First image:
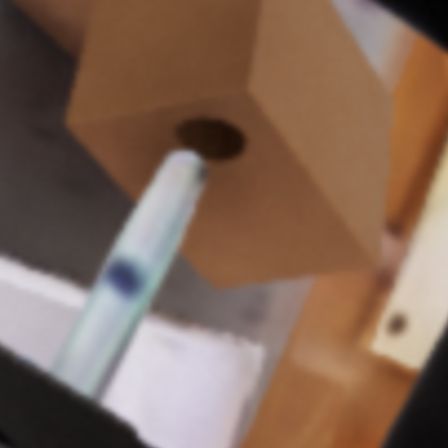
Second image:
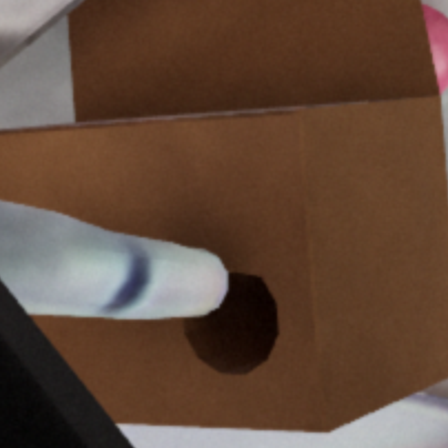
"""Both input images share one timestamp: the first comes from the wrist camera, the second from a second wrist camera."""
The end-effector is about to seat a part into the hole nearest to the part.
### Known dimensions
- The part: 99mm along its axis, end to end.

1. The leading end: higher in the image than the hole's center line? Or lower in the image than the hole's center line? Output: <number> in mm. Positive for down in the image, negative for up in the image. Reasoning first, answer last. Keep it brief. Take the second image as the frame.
Leading end at (202, 282), hole at (229, 318)
Gap along the axis ≈ 1.7 mm
Pushed straight in, it lands at (211, 280)
Its miss has a component of 41.1 px up in the image
Scale that way ≈ 10.04 px/mm
Offset = 41.1 / 10.04 = 4.1 mm
=> -4.1
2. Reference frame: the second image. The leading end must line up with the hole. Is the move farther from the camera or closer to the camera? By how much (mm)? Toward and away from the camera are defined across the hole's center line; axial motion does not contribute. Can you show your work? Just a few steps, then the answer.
The second image: leading end at (202, 282), hole at (229, 318)
The first image: leading end at (190, 159), hole at (209, 139)
Let g be the gap along the axis, d the offset away from the second image's camera, and s the offset downward in the second image
s ≈ -4.1 mm
In the second image it looks 1.5 mm out along the axis: 0.51 g + 0.86 d + 0.02 s = 1.5
In the first image it looks 3.5 mm out along the axis: 0.82 g + 0.4 d - 0.42 s = 3.5
Solving: g = 1.8 mm, d = 0.8 mm
=> closer, 0.8 mm
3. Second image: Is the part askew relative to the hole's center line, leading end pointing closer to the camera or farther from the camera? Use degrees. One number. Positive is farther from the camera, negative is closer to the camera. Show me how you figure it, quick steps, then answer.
Leading end at (202, 282)
30 mm back along its center line: (74, 267)
If it were straight, that would be at (25, 327)
The difference has a component of 57.1 px closer to the camera
At about 9.52 px/mm, that's 57.1 / 9.52 = 6.0 mm
Its tail end leans asin(6.0 / 30) = 12° that way, so its leading end points farther from the camera
=> 12
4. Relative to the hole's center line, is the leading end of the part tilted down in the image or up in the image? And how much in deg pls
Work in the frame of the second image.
down, 7°
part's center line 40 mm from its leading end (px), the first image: (83, 370)
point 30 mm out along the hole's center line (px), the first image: (178, 312)
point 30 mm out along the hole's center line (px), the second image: (57, 369)
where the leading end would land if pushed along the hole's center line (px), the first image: (192, 150)
